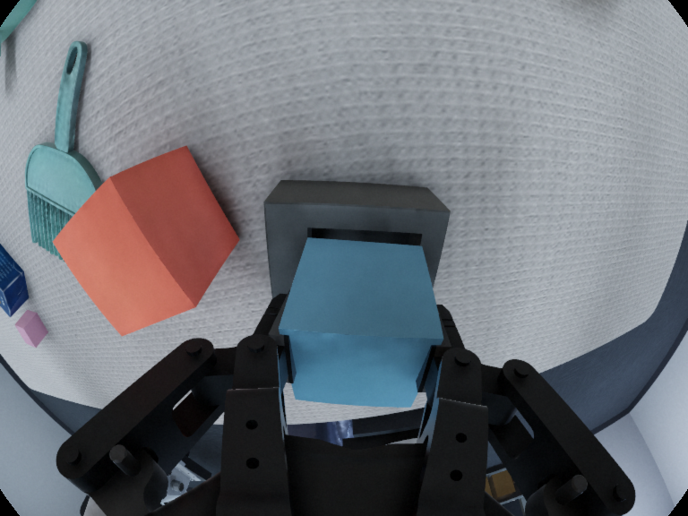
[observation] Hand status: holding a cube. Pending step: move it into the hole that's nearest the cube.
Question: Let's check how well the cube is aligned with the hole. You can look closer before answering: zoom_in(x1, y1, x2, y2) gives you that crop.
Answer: zoom_in(230, 90, 520, 380)
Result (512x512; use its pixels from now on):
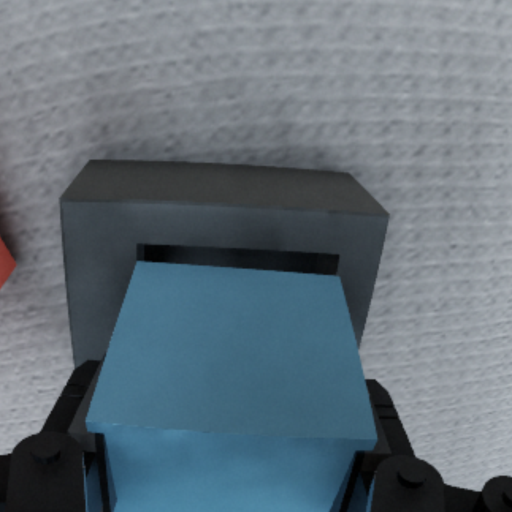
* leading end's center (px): [232, 345]
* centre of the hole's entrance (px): [232, 335]
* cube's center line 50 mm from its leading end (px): [223, 506]
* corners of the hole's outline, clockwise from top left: [136, 243], [340, 253], [308, 407], [139, 403]
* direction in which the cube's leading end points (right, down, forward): [0.08, -0.59, 0.81]
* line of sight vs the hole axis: 34°
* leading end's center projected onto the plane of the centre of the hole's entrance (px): [230, 332]
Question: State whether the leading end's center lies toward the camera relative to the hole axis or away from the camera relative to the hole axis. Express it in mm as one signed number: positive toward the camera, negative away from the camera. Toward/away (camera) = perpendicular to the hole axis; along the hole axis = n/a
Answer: 1
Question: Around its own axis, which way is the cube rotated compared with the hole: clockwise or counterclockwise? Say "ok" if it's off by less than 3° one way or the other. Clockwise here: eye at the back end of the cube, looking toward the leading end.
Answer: ok
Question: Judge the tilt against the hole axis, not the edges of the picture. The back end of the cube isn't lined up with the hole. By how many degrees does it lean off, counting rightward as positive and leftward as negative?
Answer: -6°
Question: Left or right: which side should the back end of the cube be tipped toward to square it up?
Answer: Right
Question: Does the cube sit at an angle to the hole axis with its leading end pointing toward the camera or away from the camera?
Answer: toward
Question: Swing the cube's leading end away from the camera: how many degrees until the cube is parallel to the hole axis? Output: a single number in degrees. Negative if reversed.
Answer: 6
